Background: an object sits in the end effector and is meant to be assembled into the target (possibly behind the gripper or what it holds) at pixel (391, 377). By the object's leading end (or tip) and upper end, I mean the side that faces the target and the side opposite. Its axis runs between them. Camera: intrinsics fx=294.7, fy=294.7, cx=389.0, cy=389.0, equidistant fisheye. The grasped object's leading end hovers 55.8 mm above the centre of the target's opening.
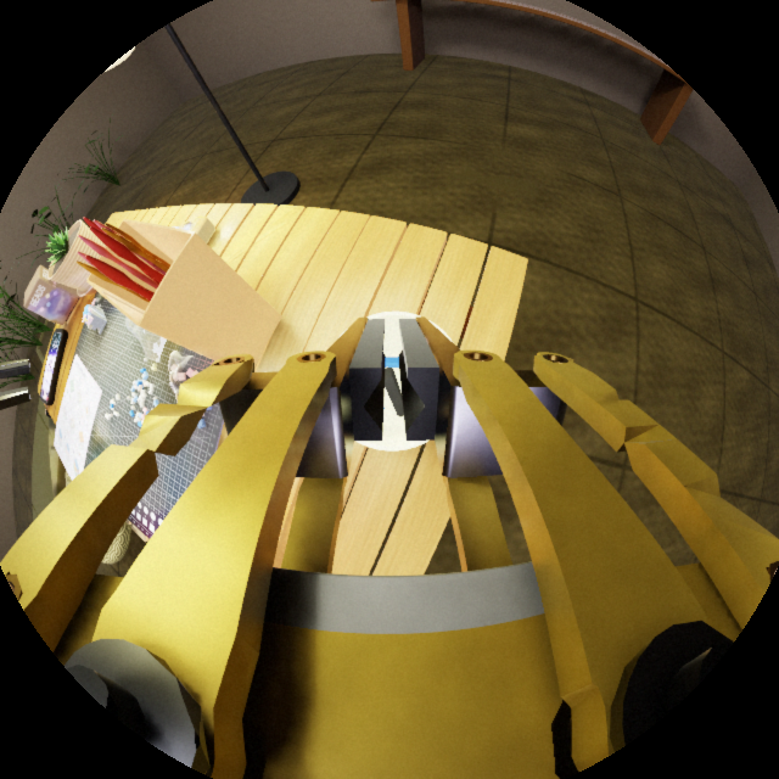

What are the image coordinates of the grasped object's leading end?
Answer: (392, 363)

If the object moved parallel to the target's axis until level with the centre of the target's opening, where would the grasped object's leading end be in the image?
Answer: (400, 385)

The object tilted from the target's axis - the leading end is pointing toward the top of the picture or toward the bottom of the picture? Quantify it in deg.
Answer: Hard to tell from this view: somewhere between 18.0 degrees up and 18.0 degrees down. I'd look again from closer, or from another side.

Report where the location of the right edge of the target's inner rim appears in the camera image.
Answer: (459, 376)

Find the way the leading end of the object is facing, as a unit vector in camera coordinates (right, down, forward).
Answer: [0.01, 0.18, 0.98]

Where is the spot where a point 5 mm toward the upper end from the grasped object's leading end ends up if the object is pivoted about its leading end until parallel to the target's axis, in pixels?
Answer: (390, 360)

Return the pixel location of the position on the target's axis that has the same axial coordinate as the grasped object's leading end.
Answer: (380, 352)

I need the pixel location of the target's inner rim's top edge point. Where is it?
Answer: (391, 315)

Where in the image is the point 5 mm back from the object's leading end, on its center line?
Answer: (392, 360)

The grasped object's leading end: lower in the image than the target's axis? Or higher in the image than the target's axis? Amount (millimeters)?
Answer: lower, 5 mm

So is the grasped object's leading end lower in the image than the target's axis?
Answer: yes

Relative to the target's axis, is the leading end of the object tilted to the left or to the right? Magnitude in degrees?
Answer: Can't tell exactly from this view: probably between 35.0 degrees left and 1.0 degrees right. A closer look or another angle would help.

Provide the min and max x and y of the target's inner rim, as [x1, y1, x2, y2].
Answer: [326, 315, 459, 446]
